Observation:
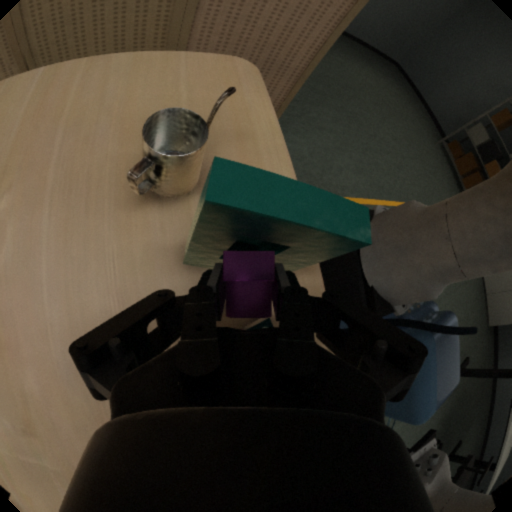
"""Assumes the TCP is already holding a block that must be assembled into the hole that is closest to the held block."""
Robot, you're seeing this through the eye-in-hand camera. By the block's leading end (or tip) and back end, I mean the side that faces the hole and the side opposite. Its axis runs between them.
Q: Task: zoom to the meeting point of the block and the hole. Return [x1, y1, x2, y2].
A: [190, 190, 330, 330]
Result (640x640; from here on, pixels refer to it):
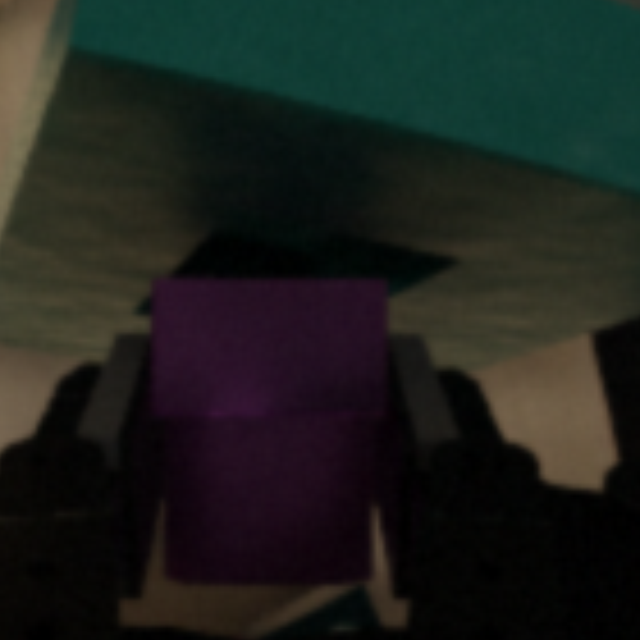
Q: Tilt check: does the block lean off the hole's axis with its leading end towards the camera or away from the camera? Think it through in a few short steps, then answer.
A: If it were straight, the block would be seen about 76° from end-on
It's seen about 81° from end-on
Its back end leans 81 - 76 = 5° away from the camera, so its leading end points towards the camera
So: towards
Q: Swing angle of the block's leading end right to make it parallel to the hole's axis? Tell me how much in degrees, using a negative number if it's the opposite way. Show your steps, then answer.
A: Leading end at (269, 316)
30 mm back along its center line: (269, 509)
If it were straight, that would be at (250, 507)
The difference has a component of 19.1 px right
At about 6.57 px/mm, that's 19.1 / 6.57 = 2.9 mm
Its back end leans asin(2.9 / 30) = 6° that way, so its leading end points left
So: 6
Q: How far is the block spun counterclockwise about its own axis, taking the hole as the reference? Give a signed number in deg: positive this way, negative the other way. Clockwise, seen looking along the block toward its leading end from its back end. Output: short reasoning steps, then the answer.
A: Across its leading end, its midline runs from (172, 316) to (367, 316)
Matched to the hole, that would run from (175, 311) to (359, 321)
So it's rolled about 19° counterclockwise
So: 19
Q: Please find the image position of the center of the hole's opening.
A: (273, 290)
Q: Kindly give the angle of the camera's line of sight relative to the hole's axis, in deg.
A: 74
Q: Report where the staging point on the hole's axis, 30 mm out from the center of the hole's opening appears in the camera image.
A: (255, 466)
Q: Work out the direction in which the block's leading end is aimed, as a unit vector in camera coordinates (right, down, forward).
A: [0.00, -0.99, 0.17]
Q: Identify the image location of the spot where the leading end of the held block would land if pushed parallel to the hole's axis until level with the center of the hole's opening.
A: (274, 269)
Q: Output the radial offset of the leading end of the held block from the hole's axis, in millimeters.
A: 12.3
